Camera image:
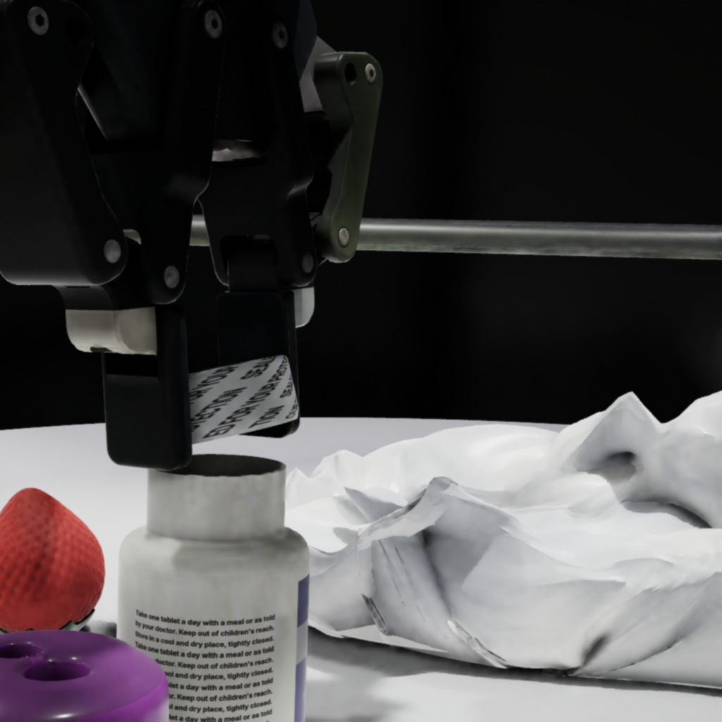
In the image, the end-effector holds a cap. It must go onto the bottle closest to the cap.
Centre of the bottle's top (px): (217, 464)
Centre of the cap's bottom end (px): (222, 435)
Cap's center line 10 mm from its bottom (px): (213, 395)
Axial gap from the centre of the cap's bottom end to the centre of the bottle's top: 6.6 mm
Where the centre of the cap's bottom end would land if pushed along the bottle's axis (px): (221, 461)
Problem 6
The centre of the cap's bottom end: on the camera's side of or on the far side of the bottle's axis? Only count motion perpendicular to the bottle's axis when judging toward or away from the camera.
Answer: Far side
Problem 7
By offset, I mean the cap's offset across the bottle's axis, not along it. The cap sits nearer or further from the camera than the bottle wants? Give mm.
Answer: Further, 5.2 mm.
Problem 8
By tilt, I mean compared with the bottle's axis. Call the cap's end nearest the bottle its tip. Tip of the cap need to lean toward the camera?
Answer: No
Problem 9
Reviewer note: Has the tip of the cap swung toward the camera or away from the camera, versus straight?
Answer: The tip has swung 6° toward the camera.
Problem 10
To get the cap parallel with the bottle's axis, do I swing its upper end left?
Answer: No
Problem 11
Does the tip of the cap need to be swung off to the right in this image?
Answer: No.
